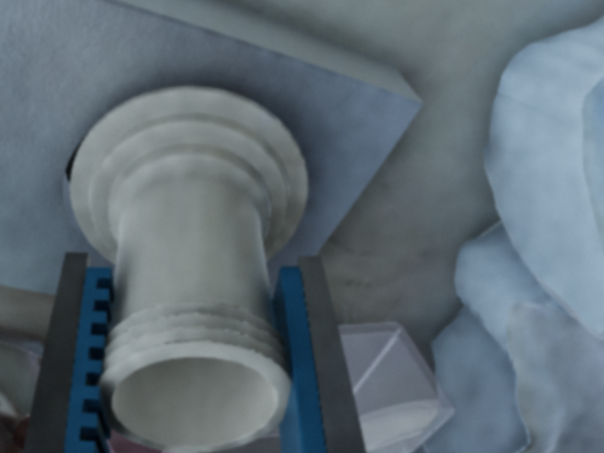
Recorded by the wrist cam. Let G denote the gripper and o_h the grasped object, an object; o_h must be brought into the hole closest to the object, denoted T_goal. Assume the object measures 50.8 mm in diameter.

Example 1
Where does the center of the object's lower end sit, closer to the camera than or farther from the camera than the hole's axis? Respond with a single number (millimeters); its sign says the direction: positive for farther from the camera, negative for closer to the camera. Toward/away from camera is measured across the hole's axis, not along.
-5.0

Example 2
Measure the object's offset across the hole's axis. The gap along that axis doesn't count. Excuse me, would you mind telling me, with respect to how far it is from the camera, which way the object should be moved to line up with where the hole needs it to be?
Farther from the camera

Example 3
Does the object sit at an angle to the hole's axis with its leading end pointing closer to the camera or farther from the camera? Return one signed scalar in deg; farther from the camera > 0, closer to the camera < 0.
9

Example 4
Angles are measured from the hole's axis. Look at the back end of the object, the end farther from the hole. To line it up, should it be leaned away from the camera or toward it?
Away

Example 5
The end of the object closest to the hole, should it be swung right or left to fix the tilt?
It should be swung left.

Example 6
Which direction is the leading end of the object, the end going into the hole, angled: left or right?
right

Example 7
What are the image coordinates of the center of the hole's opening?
(184, 192)

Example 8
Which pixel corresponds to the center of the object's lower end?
(189, 194)

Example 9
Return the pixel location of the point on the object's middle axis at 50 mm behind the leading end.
(193, 386)

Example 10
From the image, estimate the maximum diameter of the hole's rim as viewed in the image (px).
239 px

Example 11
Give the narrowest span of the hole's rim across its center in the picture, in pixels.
177 px

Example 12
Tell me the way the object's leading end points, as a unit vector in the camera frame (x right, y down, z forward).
[-0.04, -0.46, 0.88]

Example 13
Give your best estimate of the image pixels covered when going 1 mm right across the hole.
4.4

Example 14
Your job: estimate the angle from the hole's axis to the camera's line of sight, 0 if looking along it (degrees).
43°

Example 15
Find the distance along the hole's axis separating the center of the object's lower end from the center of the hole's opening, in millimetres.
6.2 mm

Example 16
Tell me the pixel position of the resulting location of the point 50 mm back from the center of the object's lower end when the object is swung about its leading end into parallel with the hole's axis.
(233, 405)

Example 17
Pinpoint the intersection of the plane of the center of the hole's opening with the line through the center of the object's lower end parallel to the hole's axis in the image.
(185, 175)

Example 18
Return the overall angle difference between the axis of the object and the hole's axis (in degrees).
11°
